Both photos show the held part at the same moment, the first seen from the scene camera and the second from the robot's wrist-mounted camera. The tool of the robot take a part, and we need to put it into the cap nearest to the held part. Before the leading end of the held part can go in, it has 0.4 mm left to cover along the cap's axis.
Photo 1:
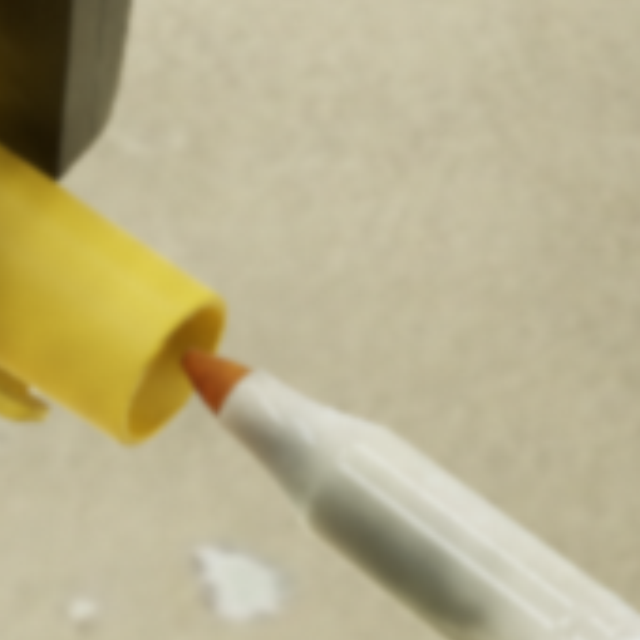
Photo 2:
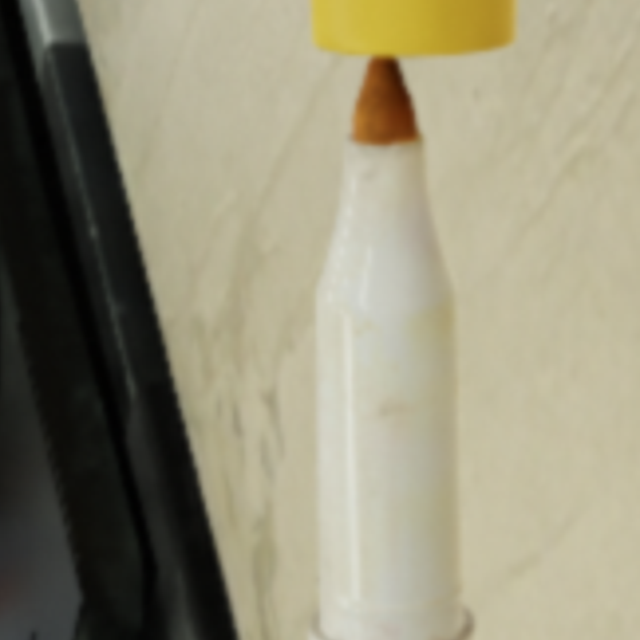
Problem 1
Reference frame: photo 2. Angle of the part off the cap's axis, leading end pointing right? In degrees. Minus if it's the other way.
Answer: +1
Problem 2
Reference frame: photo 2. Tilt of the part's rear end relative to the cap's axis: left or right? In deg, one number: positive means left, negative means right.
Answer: +1
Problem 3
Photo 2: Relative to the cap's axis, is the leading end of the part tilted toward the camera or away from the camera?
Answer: toward
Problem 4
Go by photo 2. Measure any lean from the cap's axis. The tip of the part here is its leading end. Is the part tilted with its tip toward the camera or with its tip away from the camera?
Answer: It's tilted 4° with its tip toward the camera.
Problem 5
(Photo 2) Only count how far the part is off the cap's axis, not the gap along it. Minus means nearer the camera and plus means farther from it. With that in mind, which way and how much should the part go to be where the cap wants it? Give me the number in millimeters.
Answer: +0.7 mm
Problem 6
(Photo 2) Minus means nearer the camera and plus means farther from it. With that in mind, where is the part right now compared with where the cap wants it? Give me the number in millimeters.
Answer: -0.7 mm
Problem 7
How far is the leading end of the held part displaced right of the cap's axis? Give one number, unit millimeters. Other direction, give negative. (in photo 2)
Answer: -1.6
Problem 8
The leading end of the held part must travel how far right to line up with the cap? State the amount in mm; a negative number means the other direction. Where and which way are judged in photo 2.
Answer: +1.6
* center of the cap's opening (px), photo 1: [174, 372]
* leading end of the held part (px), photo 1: [185, 355]
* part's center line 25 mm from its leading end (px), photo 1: [496, 594]
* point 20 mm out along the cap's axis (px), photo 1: [437, 548]
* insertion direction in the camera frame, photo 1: [-0.79, -0.53, 0.31]
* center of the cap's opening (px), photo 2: [414, 42]
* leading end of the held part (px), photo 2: [383, 52]
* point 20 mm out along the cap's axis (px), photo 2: [422, 402]
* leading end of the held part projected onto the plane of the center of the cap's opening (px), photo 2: [383, 44]
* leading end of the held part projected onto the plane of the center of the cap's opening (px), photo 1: [179, 351]
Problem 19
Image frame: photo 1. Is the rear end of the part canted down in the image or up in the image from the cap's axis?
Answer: down
